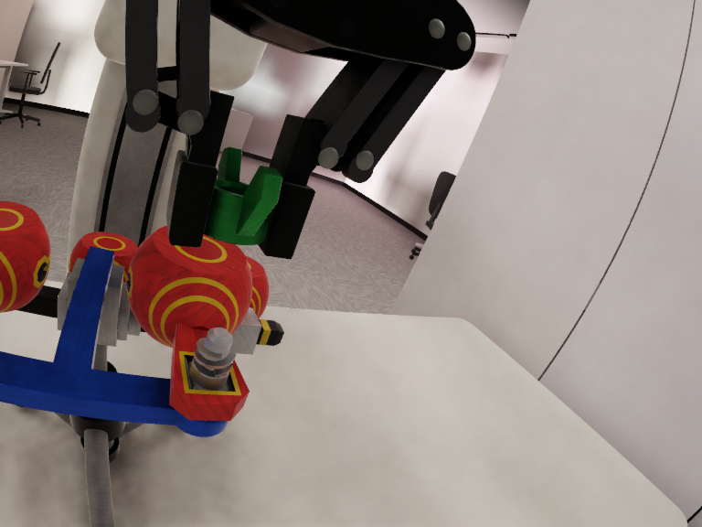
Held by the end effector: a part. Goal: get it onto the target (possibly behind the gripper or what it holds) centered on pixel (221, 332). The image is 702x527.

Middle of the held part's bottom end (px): (230, 231)
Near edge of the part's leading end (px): (225, 243)
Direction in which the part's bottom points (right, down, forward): [-0.32, 0.90, 0.30]
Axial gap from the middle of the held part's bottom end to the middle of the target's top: 2.45 cm
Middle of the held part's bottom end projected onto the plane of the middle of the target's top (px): (207, 314)
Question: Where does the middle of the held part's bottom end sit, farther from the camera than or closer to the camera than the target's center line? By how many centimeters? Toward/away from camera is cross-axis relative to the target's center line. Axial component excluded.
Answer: Farther, 0.64 cm
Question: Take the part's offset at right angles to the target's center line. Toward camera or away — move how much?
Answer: 6.4 mm toward the camera.
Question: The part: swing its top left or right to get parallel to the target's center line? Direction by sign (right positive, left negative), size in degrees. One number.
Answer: 3.6
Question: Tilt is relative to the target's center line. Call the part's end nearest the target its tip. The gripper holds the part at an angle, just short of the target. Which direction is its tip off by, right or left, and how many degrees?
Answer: Right, 3.6 degrees
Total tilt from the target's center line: 4.0 degrees
